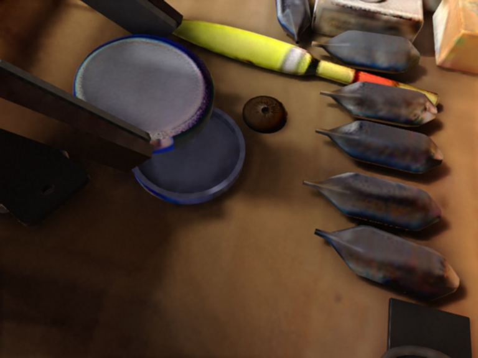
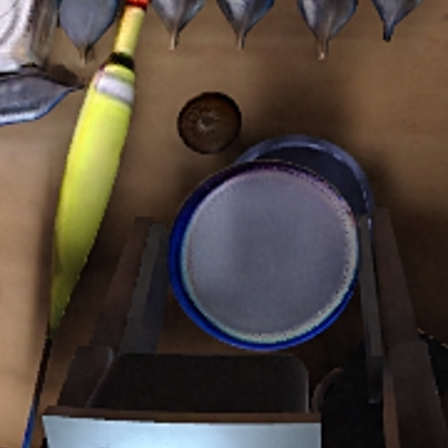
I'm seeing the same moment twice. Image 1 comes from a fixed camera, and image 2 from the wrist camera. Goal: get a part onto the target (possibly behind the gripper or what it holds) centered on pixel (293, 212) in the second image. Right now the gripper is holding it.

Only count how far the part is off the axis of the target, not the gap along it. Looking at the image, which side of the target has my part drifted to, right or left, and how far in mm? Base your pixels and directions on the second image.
Left, 5.5 mm
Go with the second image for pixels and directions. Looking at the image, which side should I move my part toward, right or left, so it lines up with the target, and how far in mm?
Right, 5.5 mm
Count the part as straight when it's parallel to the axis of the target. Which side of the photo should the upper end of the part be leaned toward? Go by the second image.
The left.
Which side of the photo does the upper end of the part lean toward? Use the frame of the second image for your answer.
The right.
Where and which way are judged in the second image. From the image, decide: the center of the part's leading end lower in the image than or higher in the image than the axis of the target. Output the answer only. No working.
lower
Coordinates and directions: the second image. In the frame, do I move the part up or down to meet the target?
up
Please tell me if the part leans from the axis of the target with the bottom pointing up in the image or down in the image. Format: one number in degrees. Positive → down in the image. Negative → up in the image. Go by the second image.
5
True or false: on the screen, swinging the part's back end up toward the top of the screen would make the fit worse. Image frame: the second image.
True
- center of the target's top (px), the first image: x=187, y=146
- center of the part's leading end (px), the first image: x=146, y=96
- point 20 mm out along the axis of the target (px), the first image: x=185, y=113
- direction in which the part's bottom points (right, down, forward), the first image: [-0.16, 0.44, 0.88]
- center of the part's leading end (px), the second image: x=264, y=255
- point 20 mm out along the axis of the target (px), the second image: x=285, y=196
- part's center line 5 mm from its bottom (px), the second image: x=262, y=251
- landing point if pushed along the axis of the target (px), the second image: x=273, y=265
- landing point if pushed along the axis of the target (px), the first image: x=153, y=129
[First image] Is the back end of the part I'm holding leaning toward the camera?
Yes.
